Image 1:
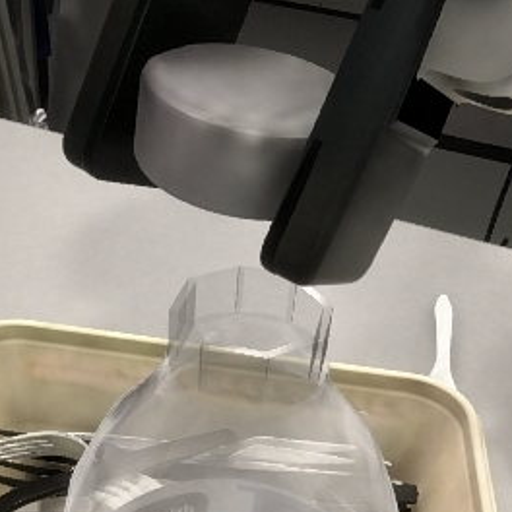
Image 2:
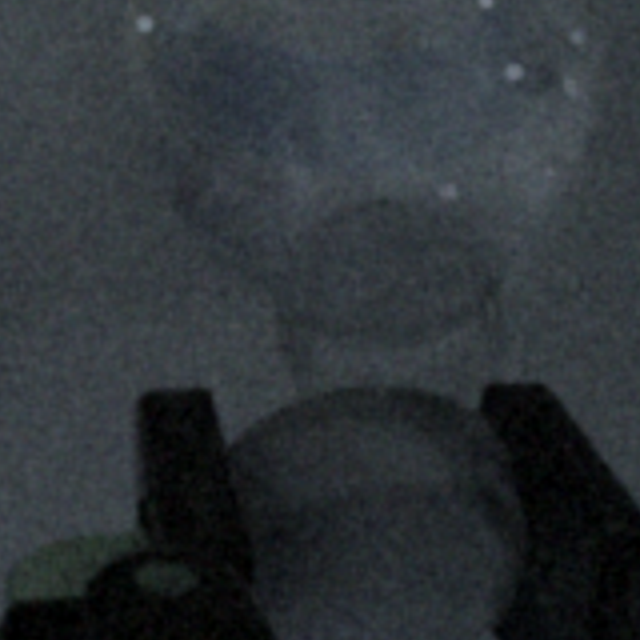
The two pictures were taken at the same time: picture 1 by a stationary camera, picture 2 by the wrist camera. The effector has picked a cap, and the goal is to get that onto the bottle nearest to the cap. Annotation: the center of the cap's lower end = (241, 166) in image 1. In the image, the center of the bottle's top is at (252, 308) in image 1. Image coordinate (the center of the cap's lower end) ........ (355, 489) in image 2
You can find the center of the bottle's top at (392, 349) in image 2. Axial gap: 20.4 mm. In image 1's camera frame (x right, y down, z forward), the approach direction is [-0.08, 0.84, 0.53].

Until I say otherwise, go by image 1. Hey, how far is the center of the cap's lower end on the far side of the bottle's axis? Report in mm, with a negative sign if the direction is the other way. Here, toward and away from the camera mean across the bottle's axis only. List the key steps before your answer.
Image 1: leading end at (241, 166), bottle at (252, 308)
Image 2: leading end at (355, 489), bottle at (392, 349)
Let g be the gap along the axis, d the offset away from image 1's camera, and s the offset to the right in image 1
s ≈ -3.2 mm
In image 1 it looks 19.1 mm out along the axis: 0.84 g + 0.55 d + 0.01 s = 19.1
In image 2 it looks 12.9 mm out along the axis: 0.71 g - 0.65 d - 0.28 s = 12.9
Solving: g = 20.3 mm, d = 3.7 mm
So: 3.7

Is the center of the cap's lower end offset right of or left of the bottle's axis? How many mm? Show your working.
Leading end at (241, 166), bottle at (252, 308)
Gap along the axis ≈ 20.4 mm
Pushed straight on, it lands at (232, 292)
Its miss has a component of 21.6 px left
Scale that way ≈ 6.76 px/mm
Offset = 21.6 / 6.76 = 3.2 mm
So: Left, 3.2 mm

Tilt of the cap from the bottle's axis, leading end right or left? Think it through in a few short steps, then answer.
Leading end at (241, 166)
10 mm back along its center line: (254, 98)
If it were straight, that would be at (247, 95)
The difference has a component of 7.5 px right
At about 7.69 px/mm, that's 7.5 / 7.69 = 1.0 mm
Its tail end leans asin(1.0 / 10) = 6° that way, so its leading end points left
So: Left

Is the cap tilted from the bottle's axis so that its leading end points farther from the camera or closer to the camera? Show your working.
If it were straight, the cap would be seen about 66° from end-on
It's seen about 63° from end-on
Its tail end leans 66 - 63 = 3° closer to the camera, so its leading end points farther from the camera
So: Farther
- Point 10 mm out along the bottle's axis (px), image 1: (258, 248)
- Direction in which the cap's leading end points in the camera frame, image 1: [-0.18, 0.80, 0.58]
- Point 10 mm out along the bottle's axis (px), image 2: (397, 421)
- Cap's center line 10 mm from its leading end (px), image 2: (370, 573)
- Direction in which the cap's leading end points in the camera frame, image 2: [0.01, -0.68, 0.73]
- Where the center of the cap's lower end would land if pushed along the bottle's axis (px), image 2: (348, 337)

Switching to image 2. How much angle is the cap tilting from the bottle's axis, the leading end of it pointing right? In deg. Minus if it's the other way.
-6

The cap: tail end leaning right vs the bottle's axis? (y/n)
Yes
